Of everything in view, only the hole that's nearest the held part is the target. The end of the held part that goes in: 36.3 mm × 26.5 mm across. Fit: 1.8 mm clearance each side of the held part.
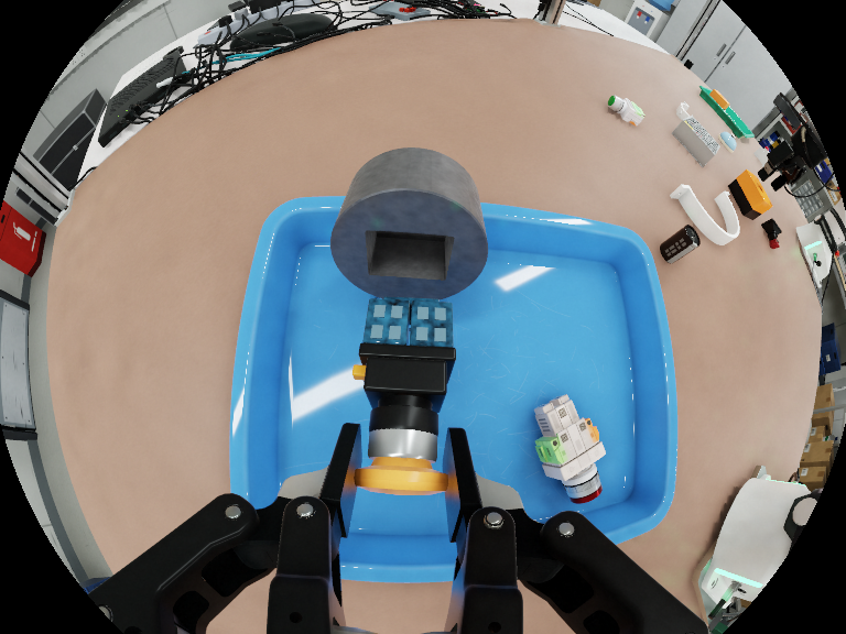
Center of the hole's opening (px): (408, 256)
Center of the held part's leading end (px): (411, 307)
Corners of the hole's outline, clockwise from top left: (364, 230), (454, 236), (445, 280), (368, 275)
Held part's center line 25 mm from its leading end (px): (408, 357)
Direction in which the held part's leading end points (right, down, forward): [0.03, -0.84, 0.55]
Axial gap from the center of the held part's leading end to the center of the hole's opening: 22.6 mm
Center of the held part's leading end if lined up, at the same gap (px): (404, 293)
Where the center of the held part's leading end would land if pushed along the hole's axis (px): (413, 271)
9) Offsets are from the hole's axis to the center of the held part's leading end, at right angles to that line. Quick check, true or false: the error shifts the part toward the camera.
False
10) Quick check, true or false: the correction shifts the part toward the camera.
True
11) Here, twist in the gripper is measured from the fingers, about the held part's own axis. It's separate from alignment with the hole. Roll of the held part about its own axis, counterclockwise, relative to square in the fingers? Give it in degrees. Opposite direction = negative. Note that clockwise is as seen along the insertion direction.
2
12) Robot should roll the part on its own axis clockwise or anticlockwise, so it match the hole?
clockwise
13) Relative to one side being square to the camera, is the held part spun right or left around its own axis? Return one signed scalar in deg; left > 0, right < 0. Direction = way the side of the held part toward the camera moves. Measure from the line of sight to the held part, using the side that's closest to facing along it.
2
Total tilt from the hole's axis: 1 degree
